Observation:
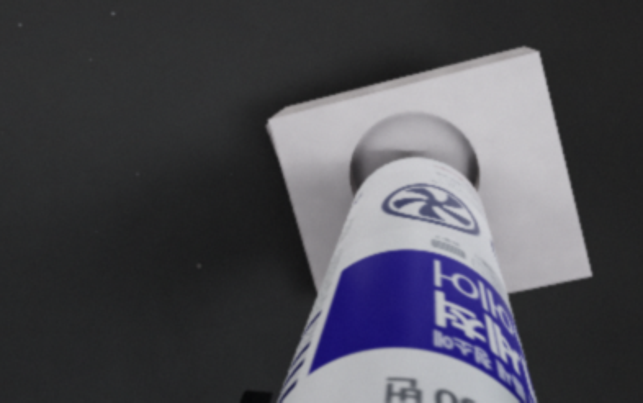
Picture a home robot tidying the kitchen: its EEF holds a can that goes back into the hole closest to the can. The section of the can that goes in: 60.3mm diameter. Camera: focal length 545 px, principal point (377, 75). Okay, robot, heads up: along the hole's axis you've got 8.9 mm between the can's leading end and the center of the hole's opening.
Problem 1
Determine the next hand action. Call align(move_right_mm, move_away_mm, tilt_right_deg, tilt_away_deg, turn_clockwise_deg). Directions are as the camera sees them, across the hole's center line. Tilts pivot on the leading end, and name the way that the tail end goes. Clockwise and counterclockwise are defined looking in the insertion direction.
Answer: align(-2.6, -17.1, 0, -1, 0)
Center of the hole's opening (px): (413, 175)
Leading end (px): (417, 218)
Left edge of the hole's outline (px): (349, 171)
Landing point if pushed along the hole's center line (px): (417, 211)
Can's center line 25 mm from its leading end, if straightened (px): (416, 241)
